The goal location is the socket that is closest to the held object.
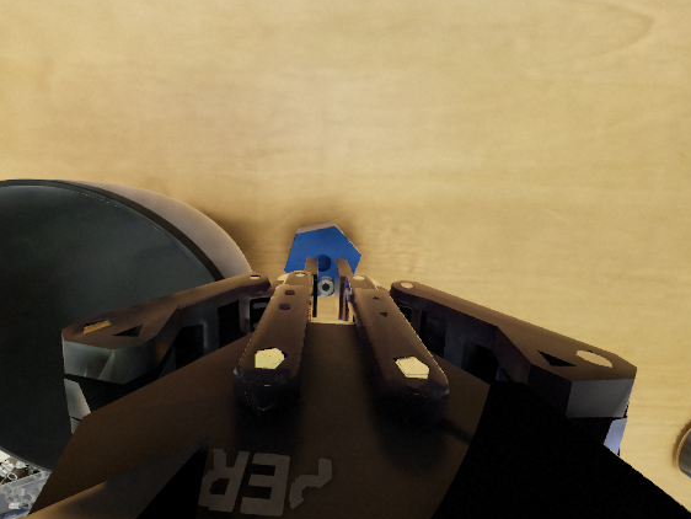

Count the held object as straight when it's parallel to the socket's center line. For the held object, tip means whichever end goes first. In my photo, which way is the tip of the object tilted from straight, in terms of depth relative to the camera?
Away from the camera

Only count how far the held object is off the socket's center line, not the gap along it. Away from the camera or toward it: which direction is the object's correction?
Toward the camera.

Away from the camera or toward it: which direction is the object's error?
Away from the camera.
